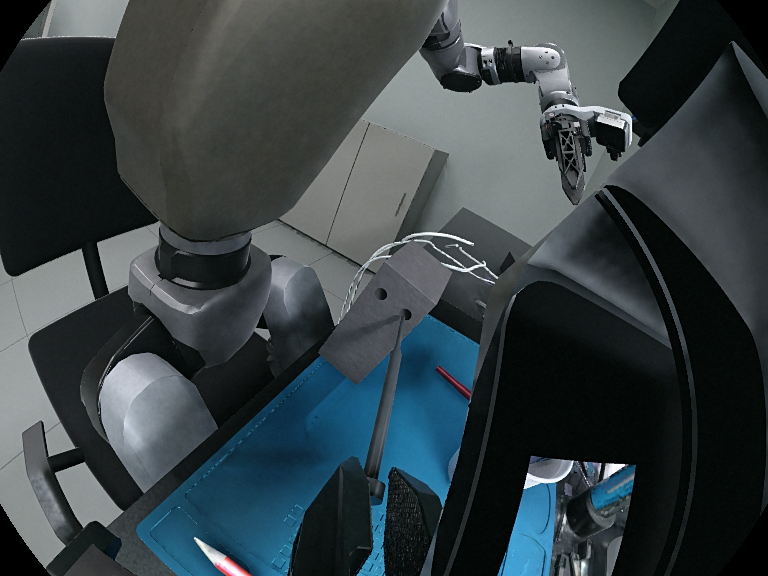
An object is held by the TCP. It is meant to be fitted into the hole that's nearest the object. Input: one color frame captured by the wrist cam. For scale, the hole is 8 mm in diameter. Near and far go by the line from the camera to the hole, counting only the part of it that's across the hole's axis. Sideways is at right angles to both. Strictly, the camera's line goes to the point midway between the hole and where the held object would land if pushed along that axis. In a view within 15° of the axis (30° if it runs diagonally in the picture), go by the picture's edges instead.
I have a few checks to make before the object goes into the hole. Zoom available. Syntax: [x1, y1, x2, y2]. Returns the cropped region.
[350, 280, 450, 380]
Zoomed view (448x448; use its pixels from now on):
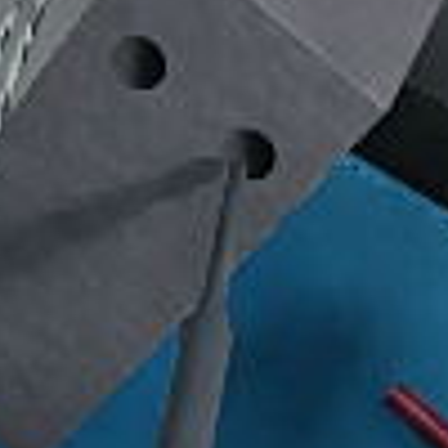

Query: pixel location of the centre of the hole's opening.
(247, 154)

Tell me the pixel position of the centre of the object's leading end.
(238, 167)

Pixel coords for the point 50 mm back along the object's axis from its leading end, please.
(184, 442)

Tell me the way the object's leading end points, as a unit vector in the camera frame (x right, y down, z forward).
[0.16, -0.50, 0.85]

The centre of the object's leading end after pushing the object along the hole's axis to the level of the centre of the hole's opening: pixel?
(247, 154)

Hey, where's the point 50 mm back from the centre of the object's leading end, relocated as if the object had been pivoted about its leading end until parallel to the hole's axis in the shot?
(89, 383)

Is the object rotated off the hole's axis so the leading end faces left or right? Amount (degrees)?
Left, 14°

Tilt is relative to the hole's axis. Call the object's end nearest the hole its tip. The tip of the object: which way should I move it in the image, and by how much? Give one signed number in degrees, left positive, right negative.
-14°

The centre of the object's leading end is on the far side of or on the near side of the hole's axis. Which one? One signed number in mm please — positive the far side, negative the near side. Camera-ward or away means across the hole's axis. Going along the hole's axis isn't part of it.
0.1

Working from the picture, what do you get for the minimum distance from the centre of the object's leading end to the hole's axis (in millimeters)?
0.1 mm

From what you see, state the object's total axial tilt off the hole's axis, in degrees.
14°
